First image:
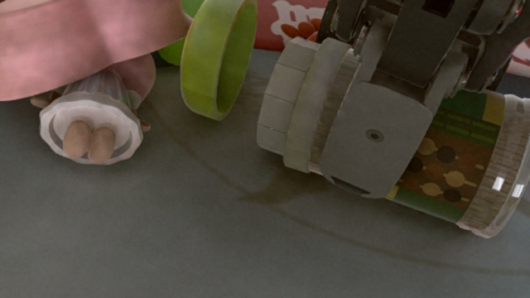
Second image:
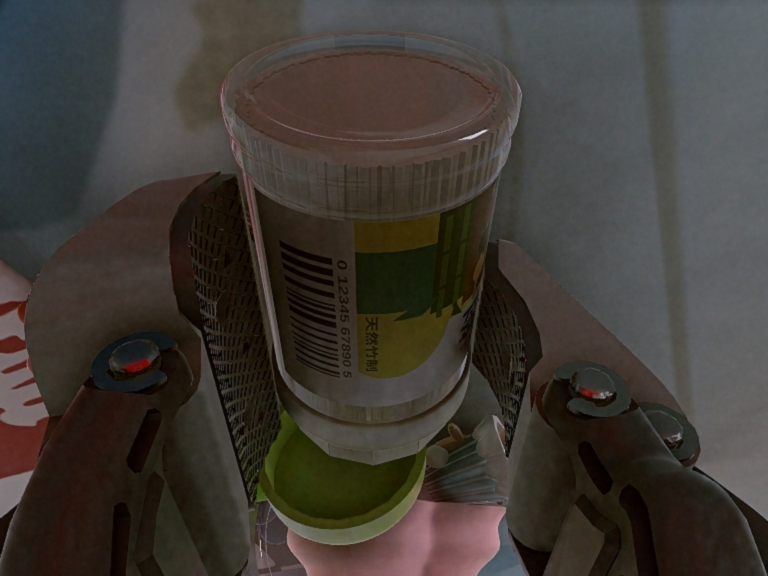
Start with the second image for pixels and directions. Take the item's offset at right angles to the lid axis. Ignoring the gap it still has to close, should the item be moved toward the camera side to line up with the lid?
Yes

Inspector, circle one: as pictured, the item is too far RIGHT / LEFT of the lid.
Right

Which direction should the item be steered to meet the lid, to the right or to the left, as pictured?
It should be steered to the left.

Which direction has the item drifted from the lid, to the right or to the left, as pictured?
It has drifted to the right.

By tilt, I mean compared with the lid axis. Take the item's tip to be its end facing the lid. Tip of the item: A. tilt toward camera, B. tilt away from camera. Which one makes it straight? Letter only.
A

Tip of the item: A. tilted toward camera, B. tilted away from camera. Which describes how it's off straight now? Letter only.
B

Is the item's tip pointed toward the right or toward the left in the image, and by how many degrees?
Toward the left, 5°
